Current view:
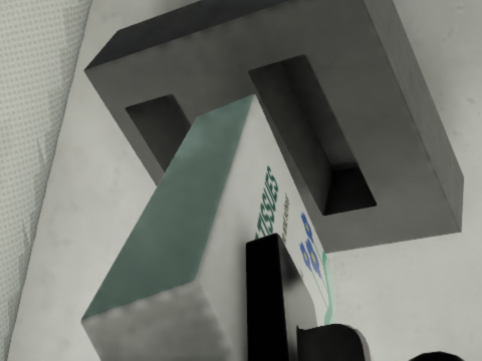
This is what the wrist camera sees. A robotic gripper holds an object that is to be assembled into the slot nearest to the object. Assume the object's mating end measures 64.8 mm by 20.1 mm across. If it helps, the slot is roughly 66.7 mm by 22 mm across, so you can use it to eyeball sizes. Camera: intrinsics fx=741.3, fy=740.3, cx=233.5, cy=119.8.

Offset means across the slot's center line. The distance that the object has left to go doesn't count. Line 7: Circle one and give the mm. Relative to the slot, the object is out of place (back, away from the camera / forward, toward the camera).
Forward, toward the camera, 1 mm

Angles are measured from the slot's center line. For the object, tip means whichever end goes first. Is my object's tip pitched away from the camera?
Yes.

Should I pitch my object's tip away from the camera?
No.

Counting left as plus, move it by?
-9 mm

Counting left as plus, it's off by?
9 mm

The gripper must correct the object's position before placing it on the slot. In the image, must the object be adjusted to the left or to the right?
To the right

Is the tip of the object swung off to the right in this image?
No.

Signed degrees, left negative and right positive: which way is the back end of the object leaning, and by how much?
+5°
